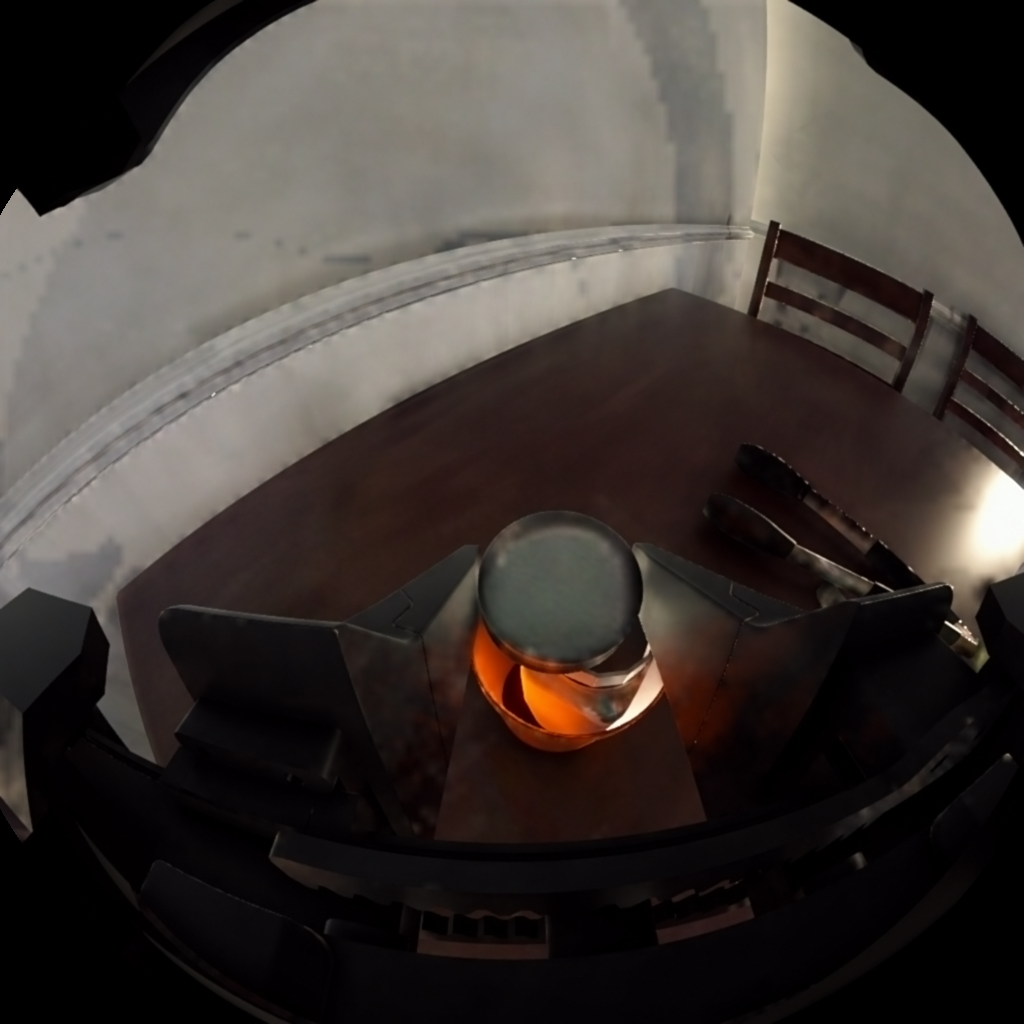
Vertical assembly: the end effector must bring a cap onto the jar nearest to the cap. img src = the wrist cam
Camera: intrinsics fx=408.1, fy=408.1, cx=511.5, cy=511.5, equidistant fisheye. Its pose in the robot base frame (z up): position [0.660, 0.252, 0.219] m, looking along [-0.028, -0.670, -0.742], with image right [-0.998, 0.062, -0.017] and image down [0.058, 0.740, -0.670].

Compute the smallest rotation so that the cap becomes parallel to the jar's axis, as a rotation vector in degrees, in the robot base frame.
[8, 0, 0]
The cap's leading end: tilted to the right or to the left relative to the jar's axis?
Left
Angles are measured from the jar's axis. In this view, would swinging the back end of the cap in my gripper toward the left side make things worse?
No
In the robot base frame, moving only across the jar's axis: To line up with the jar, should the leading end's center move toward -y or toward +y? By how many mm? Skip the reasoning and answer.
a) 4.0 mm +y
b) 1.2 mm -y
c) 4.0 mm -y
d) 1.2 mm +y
d
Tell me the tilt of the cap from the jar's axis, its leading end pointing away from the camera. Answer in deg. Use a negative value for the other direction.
8
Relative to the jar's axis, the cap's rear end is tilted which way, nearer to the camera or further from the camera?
Nearer
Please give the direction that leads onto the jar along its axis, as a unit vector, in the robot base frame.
[0.00, 0.00, -1.00]
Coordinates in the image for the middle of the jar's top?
(604, 623)
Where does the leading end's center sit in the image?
(557, 598)
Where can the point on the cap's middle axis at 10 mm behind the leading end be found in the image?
(561, 584)
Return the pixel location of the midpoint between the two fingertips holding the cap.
(549, 563)
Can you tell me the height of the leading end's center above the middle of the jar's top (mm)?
16.1 mm
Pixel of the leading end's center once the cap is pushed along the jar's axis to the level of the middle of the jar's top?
(553, 625)
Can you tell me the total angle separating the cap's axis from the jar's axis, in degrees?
8°
